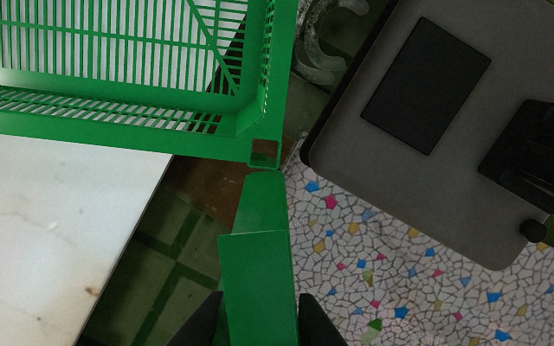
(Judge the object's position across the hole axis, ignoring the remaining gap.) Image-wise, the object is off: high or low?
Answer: Low
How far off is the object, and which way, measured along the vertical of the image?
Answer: 11.1 mm toward the bottom
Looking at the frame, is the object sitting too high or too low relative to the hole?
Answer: Too low
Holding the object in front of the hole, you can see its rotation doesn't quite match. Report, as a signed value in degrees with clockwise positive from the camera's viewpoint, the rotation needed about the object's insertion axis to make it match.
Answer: +12.1 degrees
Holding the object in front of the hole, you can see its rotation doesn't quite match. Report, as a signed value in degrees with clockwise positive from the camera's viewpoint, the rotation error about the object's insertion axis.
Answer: -12.1 degrees
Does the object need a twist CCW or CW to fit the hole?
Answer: It needs a 12.1° twist CW.
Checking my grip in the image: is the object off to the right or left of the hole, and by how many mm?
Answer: Right, 2.2 mm
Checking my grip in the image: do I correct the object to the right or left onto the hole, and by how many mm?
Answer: Left, 2.2 mm
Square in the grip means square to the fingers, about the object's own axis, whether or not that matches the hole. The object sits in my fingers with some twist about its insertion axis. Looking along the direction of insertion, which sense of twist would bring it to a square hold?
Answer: Clockwise
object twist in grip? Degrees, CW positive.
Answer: -6.6°
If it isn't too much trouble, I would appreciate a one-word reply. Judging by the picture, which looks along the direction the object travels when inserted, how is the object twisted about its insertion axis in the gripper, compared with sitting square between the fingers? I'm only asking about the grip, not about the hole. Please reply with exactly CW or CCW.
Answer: CCW
